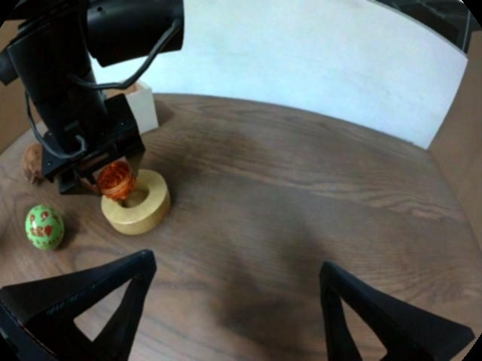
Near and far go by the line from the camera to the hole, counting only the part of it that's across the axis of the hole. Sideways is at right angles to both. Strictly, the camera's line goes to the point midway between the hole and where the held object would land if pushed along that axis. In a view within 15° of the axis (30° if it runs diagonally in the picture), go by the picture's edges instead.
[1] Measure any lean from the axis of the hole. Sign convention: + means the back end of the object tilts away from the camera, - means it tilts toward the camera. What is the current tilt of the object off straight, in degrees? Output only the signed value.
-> -5

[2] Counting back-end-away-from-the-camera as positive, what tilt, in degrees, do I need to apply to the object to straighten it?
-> 5 degrees

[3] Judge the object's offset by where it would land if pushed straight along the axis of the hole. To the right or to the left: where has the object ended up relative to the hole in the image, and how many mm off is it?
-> To the left, 11 mm

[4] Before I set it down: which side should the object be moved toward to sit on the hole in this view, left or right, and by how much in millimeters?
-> Right, 11 millimeters

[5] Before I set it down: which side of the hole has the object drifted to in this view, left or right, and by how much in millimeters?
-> Left, 11 millimeters

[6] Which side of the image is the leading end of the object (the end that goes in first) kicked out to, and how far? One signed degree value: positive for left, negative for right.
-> -6°

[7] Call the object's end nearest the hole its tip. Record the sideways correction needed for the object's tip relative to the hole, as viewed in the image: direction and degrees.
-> Left, 6°

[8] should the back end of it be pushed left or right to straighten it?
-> right
